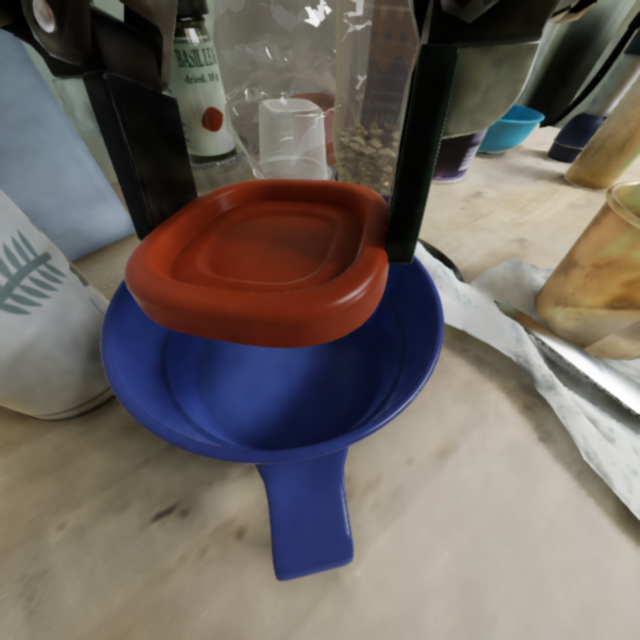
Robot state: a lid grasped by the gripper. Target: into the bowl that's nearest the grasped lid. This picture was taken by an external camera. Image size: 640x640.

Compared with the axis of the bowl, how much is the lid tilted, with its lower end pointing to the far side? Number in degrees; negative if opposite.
-3
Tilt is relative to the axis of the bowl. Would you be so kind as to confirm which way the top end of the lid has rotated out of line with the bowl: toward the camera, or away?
Away
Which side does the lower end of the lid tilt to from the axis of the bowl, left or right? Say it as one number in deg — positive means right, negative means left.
5
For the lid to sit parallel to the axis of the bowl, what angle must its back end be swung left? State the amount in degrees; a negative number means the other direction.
-5
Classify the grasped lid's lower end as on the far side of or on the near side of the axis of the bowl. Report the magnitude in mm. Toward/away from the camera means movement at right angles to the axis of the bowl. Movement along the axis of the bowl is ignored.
1.4 mm to the far side
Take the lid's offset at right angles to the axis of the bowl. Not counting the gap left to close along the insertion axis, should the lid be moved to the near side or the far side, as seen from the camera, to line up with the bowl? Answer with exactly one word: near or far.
near
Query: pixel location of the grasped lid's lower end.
(274, 252)
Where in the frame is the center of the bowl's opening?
(282, 282)
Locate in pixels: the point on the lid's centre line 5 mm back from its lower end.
(271, 237)
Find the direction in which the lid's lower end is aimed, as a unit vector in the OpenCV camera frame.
[0.06, 0.65, 0.76]
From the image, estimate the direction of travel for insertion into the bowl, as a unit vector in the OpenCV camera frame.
[-0.04, 0.62, 0.78]
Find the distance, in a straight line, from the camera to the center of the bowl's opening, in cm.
8.3 cm
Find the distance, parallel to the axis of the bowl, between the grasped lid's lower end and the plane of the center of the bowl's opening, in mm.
11.3 mm
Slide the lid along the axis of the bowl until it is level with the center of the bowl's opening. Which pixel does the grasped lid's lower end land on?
(278, 280)
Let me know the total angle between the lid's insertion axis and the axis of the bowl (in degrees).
6
